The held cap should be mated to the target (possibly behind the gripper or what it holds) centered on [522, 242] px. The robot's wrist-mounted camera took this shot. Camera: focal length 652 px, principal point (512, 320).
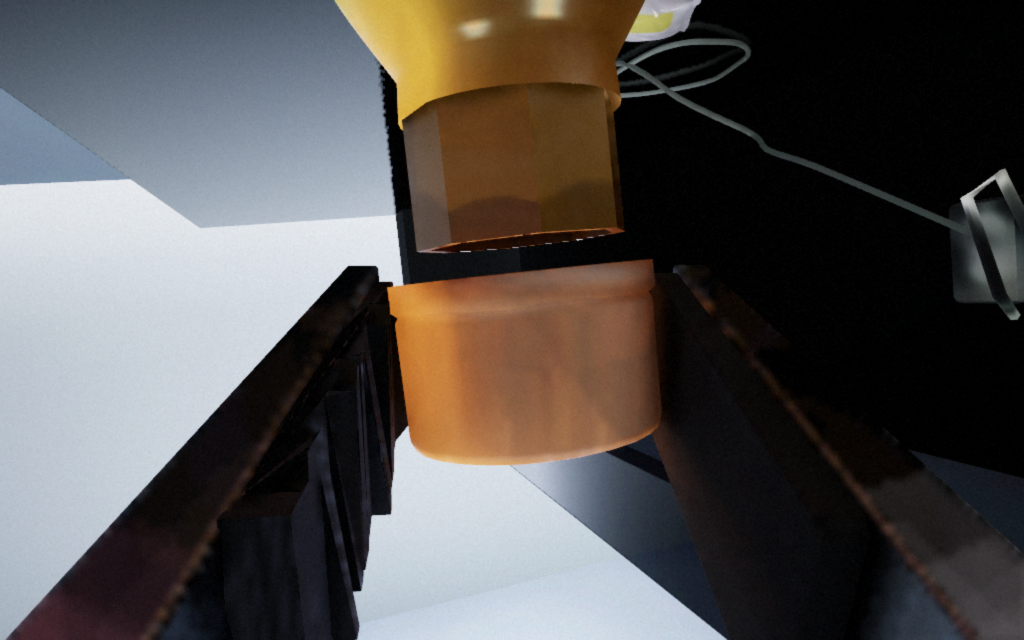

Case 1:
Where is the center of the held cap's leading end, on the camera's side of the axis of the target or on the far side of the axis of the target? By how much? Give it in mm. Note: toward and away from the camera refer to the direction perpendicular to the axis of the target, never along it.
Unclear from this view: somewhere between 7 mm to the camera's side and 4 mm to the far side. A closer look or another angle would help.
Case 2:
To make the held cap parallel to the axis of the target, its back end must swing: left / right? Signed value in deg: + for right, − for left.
0
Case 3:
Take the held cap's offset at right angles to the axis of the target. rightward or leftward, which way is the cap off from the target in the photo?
leftward
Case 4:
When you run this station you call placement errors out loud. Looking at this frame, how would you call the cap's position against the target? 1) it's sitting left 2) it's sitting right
1
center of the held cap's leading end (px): (519, 273)
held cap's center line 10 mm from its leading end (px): (528, 357)
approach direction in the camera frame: [-0.10, -0.99, -0.07]
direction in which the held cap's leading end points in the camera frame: [-0.11, -0.99, -0.06]
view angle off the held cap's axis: 89°
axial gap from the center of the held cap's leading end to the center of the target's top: 4 mm
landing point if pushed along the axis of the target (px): (516, 242)
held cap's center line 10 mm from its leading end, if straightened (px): (527, 357)
